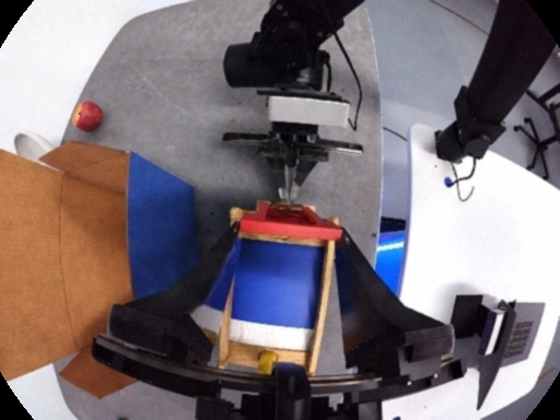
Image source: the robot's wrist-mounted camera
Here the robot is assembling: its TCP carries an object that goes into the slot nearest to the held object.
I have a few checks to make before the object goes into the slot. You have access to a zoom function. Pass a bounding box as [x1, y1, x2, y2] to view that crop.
[210, 120, 340, 250]
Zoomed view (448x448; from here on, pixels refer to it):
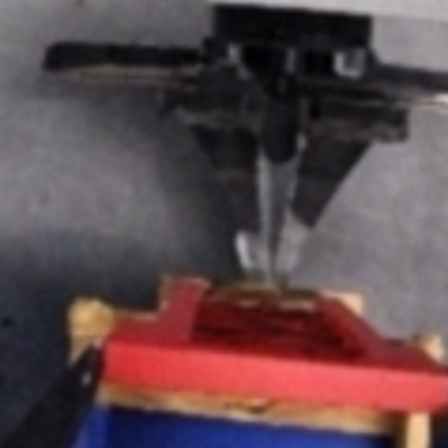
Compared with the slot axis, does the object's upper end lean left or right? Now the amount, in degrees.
4° right
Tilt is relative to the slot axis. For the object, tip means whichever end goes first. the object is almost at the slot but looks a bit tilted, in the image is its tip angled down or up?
its tip is angled up.
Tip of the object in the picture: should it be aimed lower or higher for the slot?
lower
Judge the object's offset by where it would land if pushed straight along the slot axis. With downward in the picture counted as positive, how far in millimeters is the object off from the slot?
-1.8 mm
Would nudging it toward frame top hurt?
Yes
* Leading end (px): (256, 298)
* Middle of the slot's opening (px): (258, 308)
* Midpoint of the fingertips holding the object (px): (276, 379)
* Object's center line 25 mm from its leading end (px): (260, 310)
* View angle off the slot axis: 8°
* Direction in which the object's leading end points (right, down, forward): [-0.02, -0.14, 0.99]
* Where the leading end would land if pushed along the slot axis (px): (257, 302)
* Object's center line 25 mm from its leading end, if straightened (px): (254, 284)
